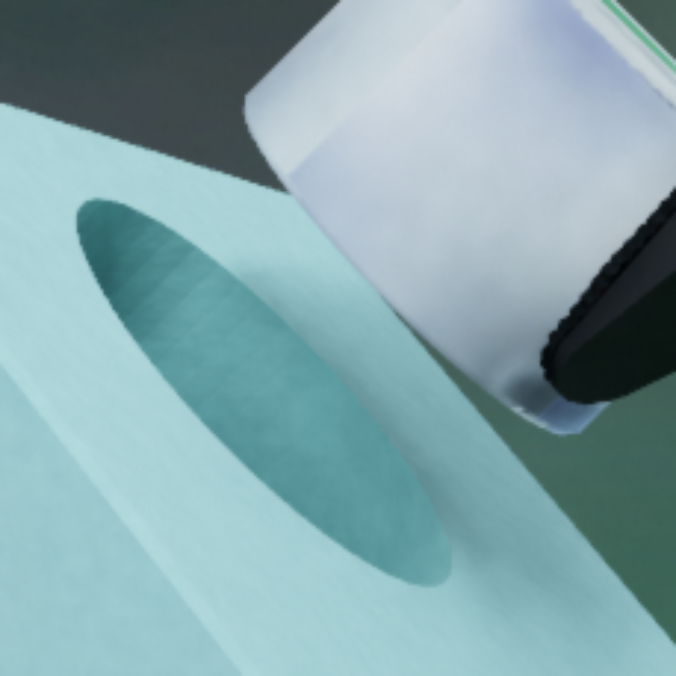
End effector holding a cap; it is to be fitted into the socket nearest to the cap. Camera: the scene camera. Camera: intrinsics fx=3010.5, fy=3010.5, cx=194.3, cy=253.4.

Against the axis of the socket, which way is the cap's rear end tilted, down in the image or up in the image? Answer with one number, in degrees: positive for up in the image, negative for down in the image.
0
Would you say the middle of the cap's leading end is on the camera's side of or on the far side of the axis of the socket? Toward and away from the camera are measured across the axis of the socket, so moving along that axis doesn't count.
Far side
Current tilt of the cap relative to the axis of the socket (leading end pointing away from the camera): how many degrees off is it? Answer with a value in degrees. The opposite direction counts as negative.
-1
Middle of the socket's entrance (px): (267, 388)
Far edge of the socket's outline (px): (310, 346)
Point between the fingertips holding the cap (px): (438, 237)
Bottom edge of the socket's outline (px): (449, 577)
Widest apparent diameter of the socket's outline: 523 px
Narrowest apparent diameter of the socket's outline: 131 px
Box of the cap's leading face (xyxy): [240, 96, 576, 438]
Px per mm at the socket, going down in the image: 15.1
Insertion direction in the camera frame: [-0.69, 0.68, 0.24]
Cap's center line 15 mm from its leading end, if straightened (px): (567, 113)
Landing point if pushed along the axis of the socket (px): (297, 373)
